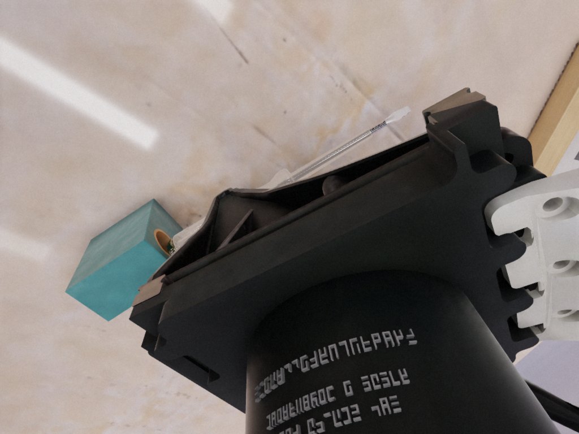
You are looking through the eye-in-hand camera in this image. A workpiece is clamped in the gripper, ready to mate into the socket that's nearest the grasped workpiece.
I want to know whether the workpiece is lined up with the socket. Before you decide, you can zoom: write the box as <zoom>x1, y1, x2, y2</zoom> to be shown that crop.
<zoom>120, 200, 220, 300</zoom>
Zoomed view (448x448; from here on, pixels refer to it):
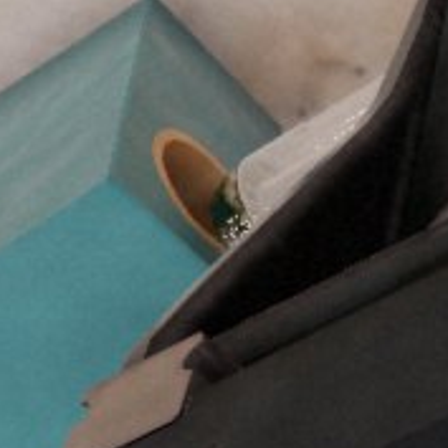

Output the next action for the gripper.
Swing the workpiece's back end 6° farther from the camera, pivoting on its leading end. Shift the workpiece 5.7 mm up in the image and 5.3 mm farther from the camera. Then slide it straight in.

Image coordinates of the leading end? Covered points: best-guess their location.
(238, 233)

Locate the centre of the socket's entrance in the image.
(208, 196)

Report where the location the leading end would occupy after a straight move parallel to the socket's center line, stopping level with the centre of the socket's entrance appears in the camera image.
(221, 244)
